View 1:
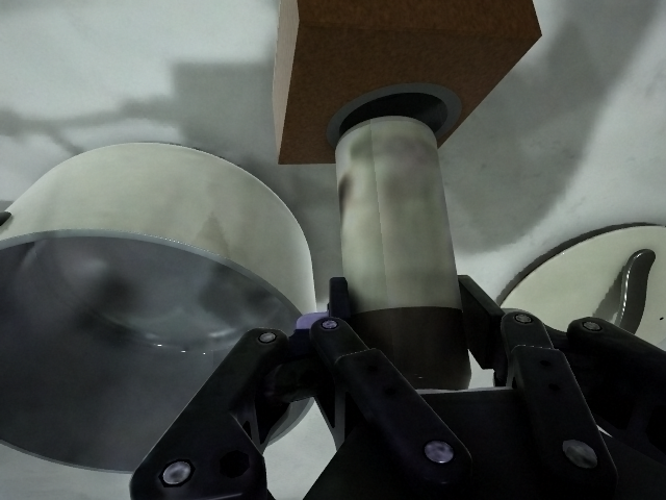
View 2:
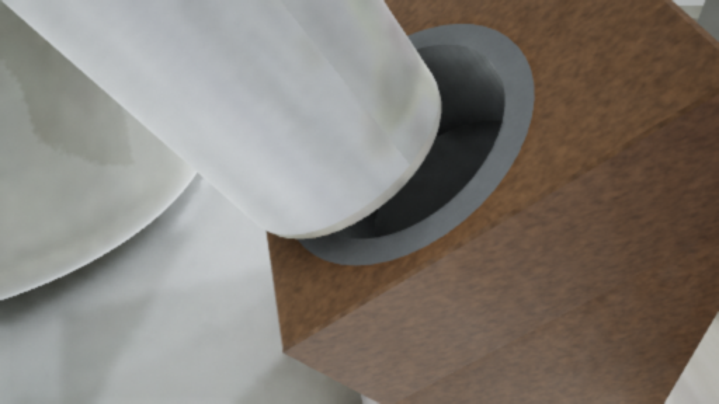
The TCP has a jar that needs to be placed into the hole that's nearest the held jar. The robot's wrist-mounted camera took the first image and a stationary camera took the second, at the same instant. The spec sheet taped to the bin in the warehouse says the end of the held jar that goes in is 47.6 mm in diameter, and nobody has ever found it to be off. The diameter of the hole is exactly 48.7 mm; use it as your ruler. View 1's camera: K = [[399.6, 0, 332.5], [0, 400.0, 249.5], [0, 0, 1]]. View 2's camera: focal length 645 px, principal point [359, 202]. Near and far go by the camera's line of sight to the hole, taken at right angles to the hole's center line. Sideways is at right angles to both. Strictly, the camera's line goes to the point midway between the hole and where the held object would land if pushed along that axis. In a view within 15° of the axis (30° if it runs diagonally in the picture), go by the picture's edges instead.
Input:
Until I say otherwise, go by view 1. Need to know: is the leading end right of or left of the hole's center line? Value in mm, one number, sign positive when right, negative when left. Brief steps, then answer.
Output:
Leading end at [384, 144], hole at [392, 126]
Gap along the axis ≈ 3.0 mm
Pushed straight in, it lands at [383, 138]
Its miss has a component of 10.9 px left
Scale that way ≈ 2.22 px/mm
Offset = 10.9 / 2.22 = 4.9 mm
So: -4.9

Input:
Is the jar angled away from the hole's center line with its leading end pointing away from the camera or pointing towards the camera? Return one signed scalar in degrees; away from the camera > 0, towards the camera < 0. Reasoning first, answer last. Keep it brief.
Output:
If it were straight, the jar would be seen about 63° from end-on
It's seen about 58° from end-on
Its tail end leans 63 - 58 = 5° towards the camera, so its leading end points away from the camera
So: 5

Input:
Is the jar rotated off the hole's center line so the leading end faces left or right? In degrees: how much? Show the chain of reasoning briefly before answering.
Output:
Leading end at [384, 144]
50 mm back along its center line: [392, 245]
If it were straight, that would be at [400, 247]
The difference has a component of 7.5 px left
At about 2.33 px/mm, that's 7.5 / 2.33 = 3.2 mm
Its tail end leans asin(3.2 / 50) = 4° that way, so its leading end points right
So: 4° right

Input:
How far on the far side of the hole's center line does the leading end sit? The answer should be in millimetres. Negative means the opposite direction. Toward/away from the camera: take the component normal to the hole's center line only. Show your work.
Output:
View 1: leading end at [384, 144], hole at [392, 126]
View 2: leading end at [346, 153], hole at [395, 136]
Let g be the gap along the axis, d the offset away from view 1's camera, and s the offset to the right in view 1
s ≈ -4.9 mm
In view 1 it looks 7.1 mm out along the axis: 0.88 g + 0.48 d + 0.01 s = 7.1
In view 2 it looks -10.0 mm across the axis (right is positive): -0.99 d + 0.16 s = -10.0
Solving: g = 3.0 mm, d = 9.3 mm
So: 9.3

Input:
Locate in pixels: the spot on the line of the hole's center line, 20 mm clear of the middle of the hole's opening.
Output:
[399, 167]

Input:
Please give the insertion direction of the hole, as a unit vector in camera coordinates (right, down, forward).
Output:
[-0.12, -0.97, 0.23]

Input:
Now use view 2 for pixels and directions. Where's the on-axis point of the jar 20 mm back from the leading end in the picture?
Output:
[290, 88]

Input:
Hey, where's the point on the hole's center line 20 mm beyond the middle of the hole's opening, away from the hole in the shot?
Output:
[339, 76]

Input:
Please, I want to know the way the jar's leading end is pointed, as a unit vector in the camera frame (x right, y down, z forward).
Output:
[0.53, 0.59, 0.61]

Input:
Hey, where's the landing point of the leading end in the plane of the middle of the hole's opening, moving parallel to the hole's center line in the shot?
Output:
[354, 161]

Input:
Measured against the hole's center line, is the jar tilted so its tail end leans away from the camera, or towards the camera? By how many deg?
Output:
4° away

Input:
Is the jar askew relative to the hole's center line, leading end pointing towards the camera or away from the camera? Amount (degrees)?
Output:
4° towards
